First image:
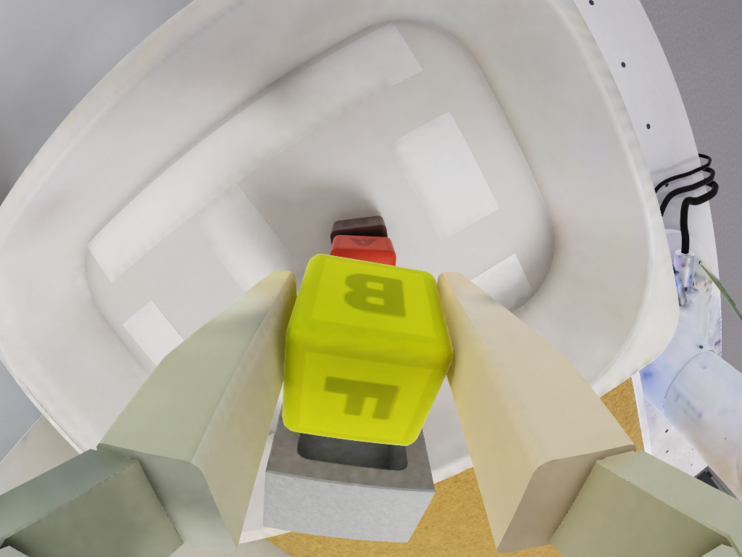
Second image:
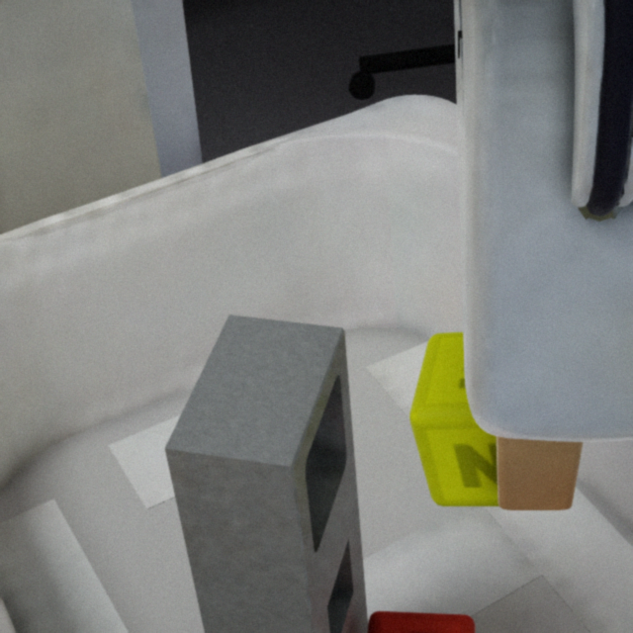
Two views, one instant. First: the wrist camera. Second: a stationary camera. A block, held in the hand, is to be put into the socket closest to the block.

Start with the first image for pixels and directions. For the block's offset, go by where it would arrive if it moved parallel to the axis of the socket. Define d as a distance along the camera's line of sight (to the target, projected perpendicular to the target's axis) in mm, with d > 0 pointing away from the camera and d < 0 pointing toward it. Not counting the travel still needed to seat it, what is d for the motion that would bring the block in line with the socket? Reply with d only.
17.3
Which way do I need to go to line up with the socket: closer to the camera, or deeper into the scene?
Deeper into the scene.
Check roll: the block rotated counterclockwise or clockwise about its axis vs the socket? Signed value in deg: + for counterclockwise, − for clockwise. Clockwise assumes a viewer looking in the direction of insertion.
-1
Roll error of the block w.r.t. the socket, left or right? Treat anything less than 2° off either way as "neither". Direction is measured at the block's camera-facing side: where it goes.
neither
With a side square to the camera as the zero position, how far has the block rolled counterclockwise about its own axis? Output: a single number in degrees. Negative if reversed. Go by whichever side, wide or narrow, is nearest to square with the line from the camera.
7
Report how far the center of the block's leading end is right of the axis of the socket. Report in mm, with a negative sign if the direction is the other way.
-3.0
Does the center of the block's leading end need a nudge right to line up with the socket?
Yes
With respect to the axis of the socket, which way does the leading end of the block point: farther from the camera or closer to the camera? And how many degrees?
Farther, 11°
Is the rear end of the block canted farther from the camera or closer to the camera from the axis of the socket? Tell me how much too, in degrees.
Closer, 11°
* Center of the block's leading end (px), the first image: (351, 394)
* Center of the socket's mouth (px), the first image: (353, 427)
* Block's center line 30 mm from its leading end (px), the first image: (371, 309)
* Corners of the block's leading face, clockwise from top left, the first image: (302, 347), (405, 362), (412, 449), (282, 432)
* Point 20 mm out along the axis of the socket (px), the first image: (364, 384)
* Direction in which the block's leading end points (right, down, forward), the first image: [-0.18, 0.84, 0.51]
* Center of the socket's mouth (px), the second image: (327, 463)
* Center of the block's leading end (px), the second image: (429, 419)
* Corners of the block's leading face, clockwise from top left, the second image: (427, 331), (450, 421), (431, 508), (405, 416)
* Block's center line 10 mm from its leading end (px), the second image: (466, 418)
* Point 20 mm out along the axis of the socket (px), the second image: (398, 473)
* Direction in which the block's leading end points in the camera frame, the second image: [-0.94, 0.05, 0.33]
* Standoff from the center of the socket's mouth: 27.7 mm
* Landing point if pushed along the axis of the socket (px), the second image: (328, 406)
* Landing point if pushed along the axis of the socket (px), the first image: (336, 459)
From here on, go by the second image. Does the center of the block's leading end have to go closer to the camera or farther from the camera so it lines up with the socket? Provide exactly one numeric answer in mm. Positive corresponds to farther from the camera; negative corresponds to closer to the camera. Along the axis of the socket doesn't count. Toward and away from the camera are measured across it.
8.3
